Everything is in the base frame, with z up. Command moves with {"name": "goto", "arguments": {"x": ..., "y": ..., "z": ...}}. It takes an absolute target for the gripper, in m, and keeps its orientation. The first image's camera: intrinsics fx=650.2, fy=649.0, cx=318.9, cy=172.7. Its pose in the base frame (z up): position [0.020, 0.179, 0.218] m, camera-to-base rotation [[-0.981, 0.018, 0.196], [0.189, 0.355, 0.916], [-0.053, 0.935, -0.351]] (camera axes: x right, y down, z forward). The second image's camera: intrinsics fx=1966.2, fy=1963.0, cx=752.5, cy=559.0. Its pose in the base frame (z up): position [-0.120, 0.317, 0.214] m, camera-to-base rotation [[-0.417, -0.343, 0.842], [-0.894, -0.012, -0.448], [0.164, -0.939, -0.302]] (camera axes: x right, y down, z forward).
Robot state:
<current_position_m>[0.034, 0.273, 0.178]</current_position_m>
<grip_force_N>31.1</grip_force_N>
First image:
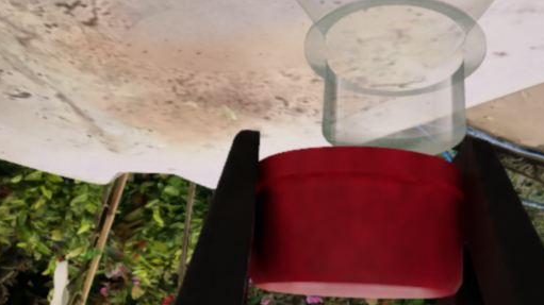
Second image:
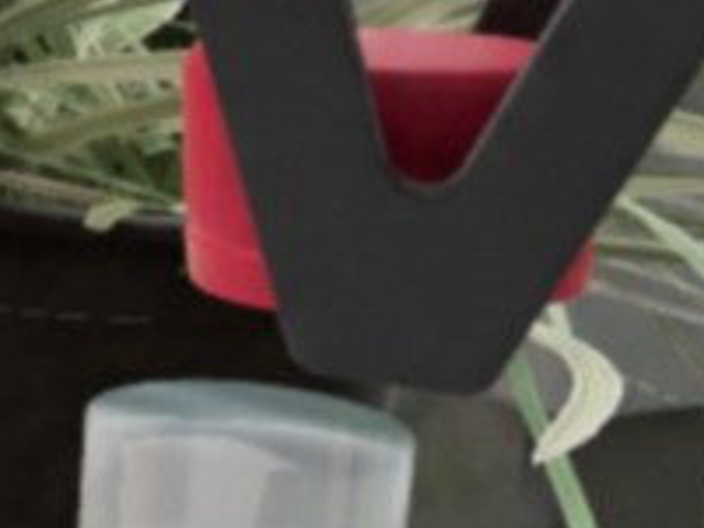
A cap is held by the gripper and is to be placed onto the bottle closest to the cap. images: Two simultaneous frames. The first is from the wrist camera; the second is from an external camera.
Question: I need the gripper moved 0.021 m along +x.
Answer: {"name": "goto", "arguments": {"x": 0.055, "y": 0.273, "z": 0.178}}
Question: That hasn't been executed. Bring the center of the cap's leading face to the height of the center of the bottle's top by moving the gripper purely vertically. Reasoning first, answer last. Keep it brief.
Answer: Now at [0.034, 0.273, 0.178]
Move by [0.000, 0.000, -0.012]
x: 0.034 + 0.000 = 0.034
y: 0.273 + 0.000 = 0.273
z: 0.178 - 0.012 = 0.166
So: {"name": "goto", "arguments": {"x": 0.034, "y": 0.273, "z": 0.166}}
